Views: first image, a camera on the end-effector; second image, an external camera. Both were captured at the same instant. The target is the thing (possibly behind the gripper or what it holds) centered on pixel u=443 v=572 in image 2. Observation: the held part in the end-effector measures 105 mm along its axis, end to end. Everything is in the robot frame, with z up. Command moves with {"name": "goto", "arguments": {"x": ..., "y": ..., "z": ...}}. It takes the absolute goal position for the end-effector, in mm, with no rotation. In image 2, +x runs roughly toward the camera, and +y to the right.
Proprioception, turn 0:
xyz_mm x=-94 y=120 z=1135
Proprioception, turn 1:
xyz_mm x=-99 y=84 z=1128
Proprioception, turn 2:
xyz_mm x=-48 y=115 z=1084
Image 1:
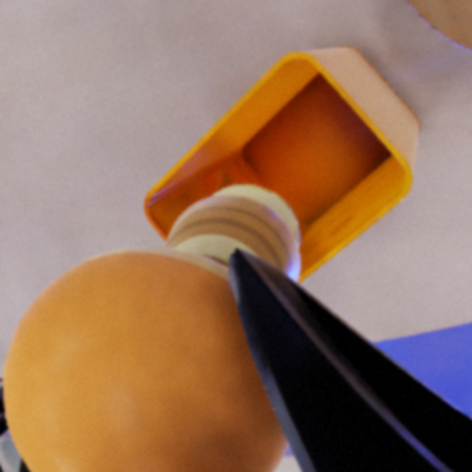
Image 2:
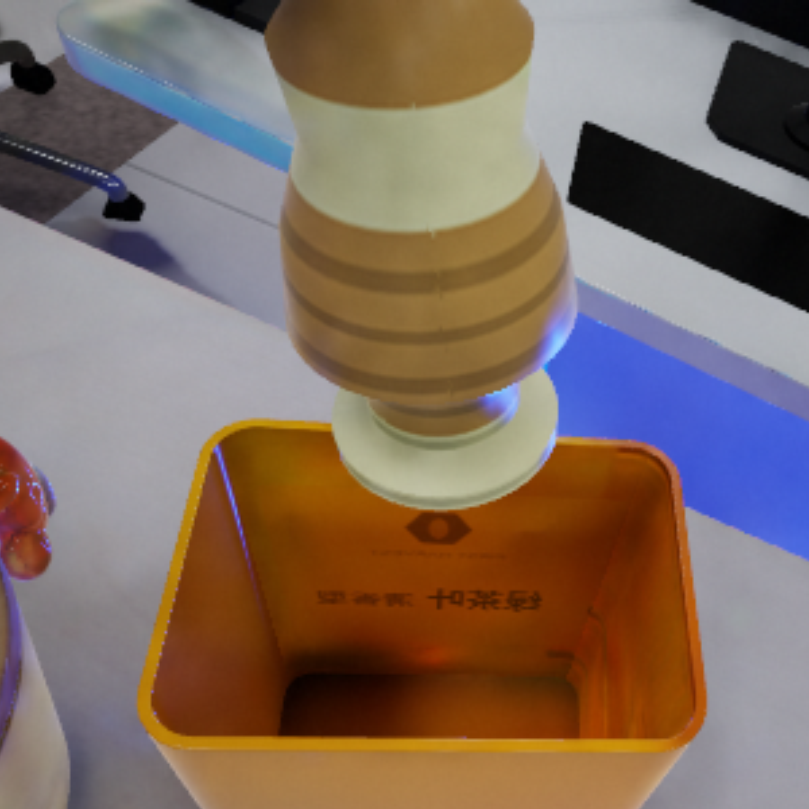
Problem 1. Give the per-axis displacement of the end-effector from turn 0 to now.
x=46 y=-5 z=-51
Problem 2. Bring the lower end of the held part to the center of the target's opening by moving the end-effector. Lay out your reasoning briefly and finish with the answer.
Now at x=-48 y=115 z=1084
Move by x=4 y=1 z=-35
x: -48 + 4 = -44
y: 115 + 1 = 116
z: 1084 - 35 = 1049
Answer: {"name": "goto", "arguments": {"x": -44, "y": 116, "z": 1049}}
